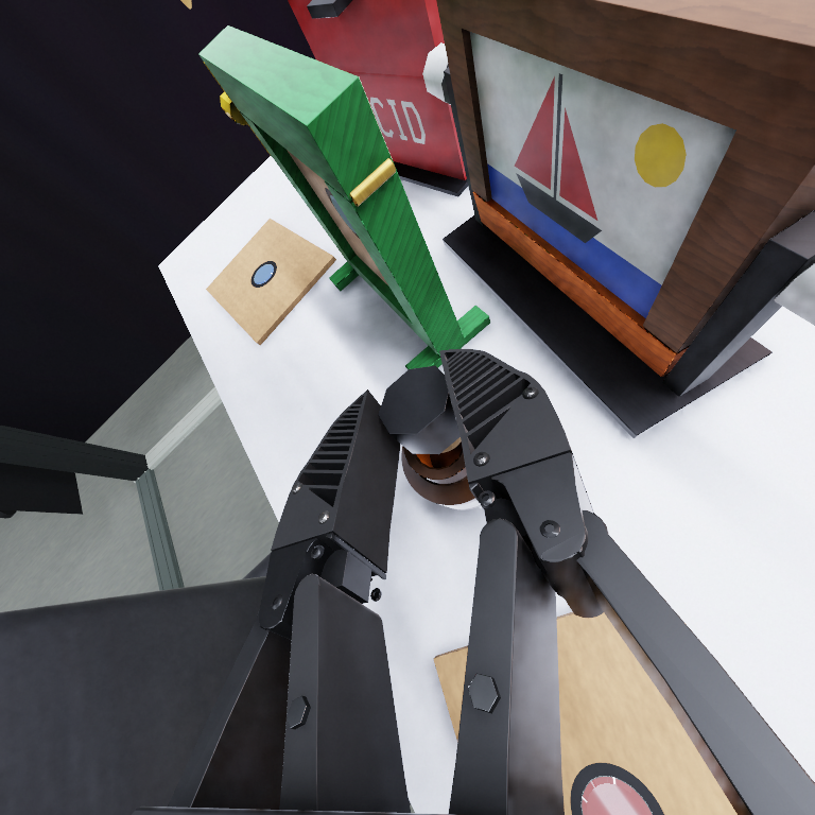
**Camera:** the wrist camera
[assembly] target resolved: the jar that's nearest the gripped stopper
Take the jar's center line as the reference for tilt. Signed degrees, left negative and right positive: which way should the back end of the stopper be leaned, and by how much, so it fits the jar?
+10°
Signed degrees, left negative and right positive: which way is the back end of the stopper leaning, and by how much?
-10°
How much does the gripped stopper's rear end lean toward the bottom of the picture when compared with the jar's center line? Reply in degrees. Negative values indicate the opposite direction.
-12
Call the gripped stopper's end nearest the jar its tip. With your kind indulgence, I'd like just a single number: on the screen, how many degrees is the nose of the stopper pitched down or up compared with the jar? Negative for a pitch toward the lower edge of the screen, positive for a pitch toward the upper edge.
-12°
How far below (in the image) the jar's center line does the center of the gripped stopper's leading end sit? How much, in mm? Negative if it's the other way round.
-2.6
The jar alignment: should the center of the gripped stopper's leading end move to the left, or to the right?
Left
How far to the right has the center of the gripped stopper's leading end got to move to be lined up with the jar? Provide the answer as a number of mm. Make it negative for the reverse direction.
-4.6
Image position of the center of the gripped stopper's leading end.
(444, 432)
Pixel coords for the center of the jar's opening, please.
(437, 442)
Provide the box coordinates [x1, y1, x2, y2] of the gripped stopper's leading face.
[424, 413, 466, 453]
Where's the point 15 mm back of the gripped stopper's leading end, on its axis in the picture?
(429, 416)
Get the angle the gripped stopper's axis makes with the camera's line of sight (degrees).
38°
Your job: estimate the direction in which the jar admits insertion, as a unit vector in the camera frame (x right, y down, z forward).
[0.36, 0.34, 0.87]
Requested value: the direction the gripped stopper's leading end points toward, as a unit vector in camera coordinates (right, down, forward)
[0.50, 0.50, 0.70]
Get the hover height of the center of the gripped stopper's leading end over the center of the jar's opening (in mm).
4.1 mm
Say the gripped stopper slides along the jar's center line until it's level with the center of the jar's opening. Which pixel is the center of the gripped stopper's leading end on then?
(447, 435)
